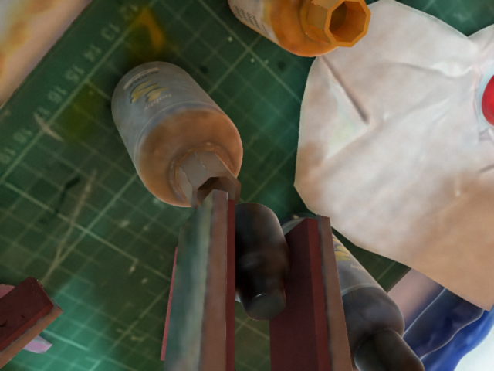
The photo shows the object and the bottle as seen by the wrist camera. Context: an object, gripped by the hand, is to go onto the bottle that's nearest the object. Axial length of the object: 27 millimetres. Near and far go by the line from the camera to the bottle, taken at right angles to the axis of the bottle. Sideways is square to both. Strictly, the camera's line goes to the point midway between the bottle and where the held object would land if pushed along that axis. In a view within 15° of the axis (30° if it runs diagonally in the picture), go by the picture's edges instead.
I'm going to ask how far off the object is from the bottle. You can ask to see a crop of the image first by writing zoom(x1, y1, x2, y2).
zoom(120, 130, 330, 340)
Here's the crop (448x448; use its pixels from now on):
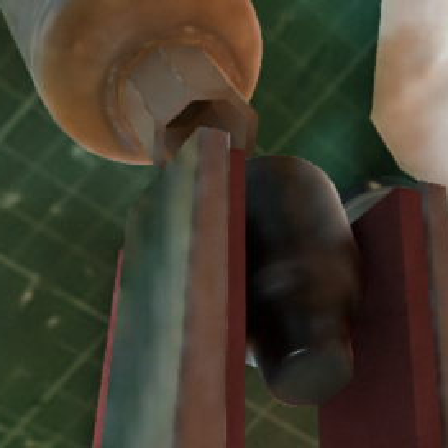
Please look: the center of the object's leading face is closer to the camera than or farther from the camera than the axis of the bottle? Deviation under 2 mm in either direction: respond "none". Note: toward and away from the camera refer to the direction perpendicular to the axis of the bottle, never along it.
farther
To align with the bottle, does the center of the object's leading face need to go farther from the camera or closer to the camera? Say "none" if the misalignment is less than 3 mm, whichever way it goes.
closer
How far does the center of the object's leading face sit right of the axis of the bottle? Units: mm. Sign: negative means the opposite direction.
+1
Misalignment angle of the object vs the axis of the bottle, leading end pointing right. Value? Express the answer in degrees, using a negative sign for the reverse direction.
+12
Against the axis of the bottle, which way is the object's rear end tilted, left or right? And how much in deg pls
12 degrees left
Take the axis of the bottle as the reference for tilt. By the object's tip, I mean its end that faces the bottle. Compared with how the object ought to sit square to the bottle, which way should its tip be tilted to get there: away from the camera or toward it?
Away from the camera
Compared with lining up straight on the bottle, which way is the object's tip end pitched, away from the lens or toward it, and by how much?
Toward the lens, 3°
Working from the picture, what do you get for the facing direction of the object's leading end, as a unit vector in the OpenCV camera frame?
[-0.20, -0.58, 0.79]
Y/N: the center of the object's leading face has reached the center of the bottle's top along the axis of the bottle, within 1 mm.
no
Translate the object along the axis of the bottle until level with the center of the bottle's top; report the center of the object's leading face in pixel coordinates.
(232, 170)
